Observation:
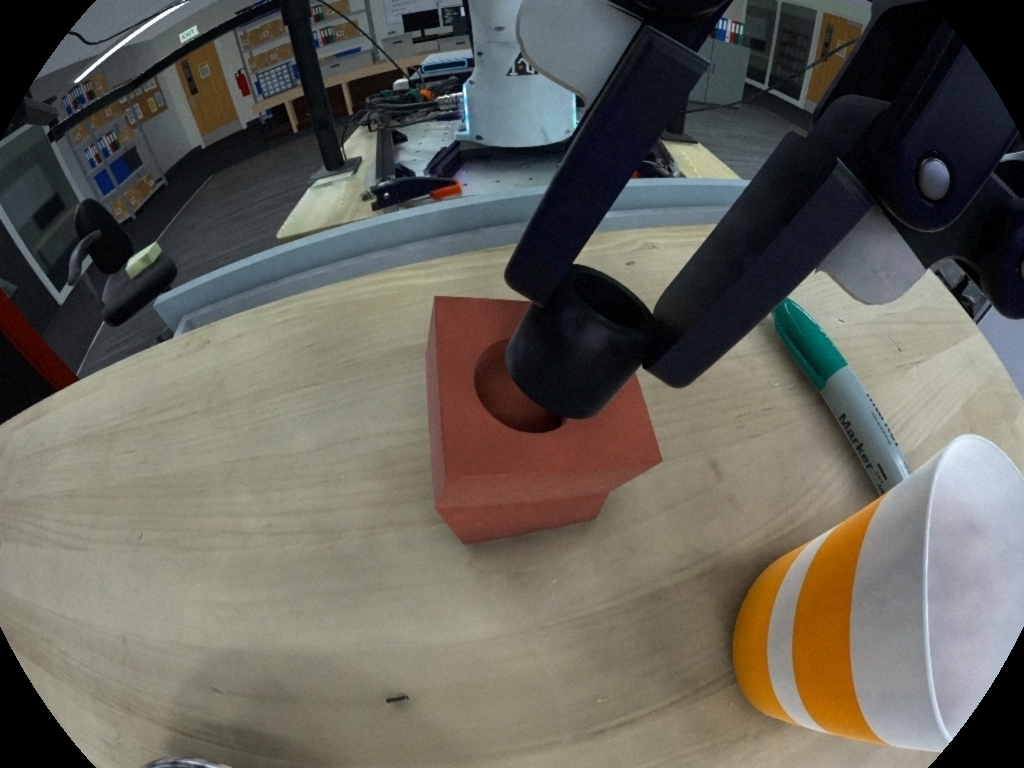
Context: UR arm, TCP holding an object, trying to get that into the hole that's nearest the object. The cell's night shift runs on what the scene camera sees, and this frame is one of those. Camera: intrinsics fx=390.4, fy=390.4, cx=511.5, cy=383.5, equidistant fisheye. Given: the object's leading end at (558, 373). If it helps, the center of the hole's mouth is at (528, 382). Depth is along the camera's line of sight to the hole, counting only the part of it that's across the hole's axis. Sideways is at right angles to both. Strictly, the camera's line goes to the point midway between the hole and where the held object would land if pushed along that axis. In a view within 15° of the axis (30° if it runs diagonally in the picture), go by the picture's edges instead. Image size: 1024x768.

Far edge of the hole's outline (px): (551, 347)
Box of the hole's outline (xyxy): [473, 337, 579, 432]
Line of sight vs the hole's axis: 35°
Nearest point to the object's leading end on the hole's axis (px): (550, 345)
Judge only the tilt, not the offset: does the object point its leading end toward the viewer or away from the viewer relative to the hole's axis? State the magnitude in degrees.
Toward, 16°
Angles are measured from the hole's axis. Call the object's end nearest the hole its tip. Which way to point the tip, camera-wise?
Away from the camera.
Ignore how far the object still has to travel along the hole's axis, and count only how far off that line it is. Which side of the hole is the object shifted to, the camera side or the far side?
The camera side, 5 mm.
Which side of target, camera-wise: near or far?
Near.
